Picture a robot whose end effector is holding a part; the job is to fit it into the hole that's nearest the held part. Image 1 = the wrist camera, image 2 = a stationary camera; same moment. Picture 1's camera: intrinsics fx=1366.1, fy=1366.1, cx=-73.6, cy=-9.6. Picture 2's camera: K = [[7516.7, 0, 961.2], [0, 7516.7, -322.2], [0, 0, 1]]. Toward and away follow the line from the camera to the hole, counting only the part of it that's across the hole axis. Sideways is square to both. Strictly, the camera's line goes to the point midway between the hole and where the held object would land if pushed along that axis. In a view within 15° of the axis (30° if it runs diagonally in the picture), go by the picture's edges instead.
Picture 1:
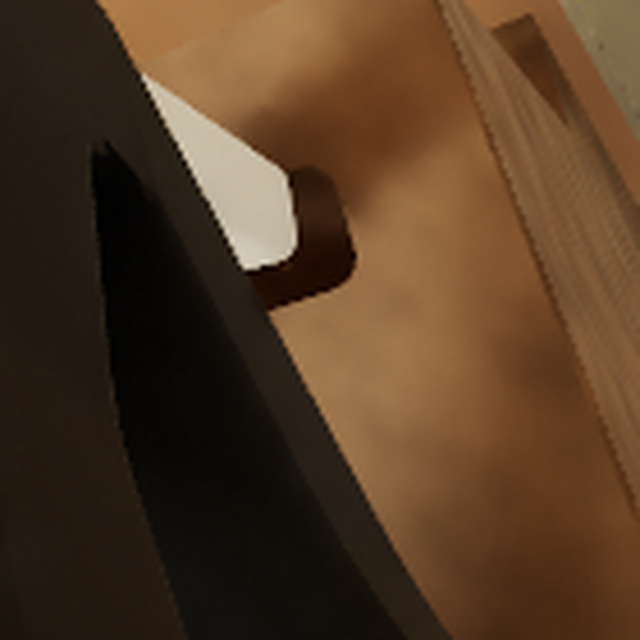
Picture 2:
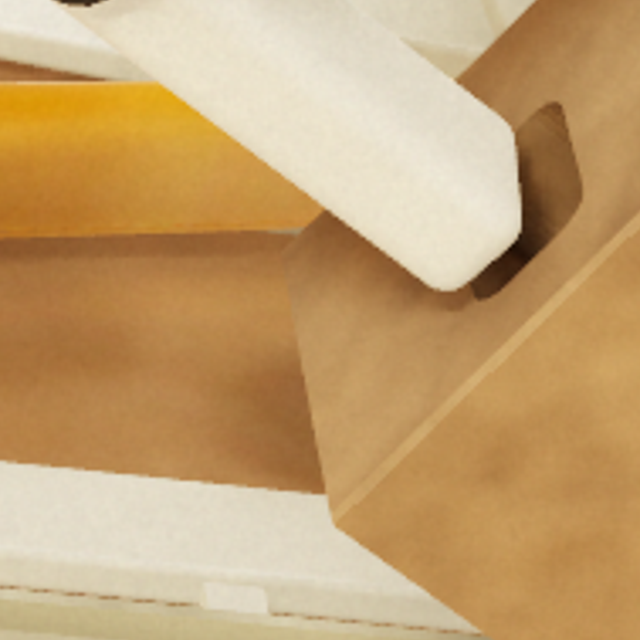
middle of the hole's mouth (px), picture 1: (258, 247)
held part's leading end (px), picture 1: (227, 230)
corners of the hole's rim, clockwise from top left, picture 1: (163, 219), (326, 157), (364, 279), (190, 337)
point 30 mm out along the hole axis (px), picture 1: (43, 116)
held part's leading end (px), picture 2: (487, 217)
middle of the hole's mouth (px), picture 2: (518, 200)
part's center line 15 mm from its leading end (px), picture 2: (304, 78)
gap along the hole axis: 0.0014 m
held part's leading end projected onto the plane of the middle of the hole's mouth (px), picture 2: (504, 230)
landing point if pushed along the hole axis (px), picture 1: (234, 235)

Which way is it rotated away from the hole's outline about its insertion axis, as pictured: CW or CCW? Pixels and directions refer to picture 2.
CW

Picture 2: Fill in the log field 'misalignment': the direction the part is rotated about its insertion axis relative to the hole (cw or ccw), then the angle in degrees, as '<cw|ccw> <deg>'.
cw 6

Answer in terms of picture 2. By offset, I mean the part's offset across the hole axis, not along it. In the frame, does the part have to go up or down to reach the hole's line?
It has to go up in the frame.

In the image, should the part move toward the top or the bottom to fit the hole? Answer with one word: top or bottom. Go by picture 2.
top

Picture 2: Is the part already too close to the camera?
Yes
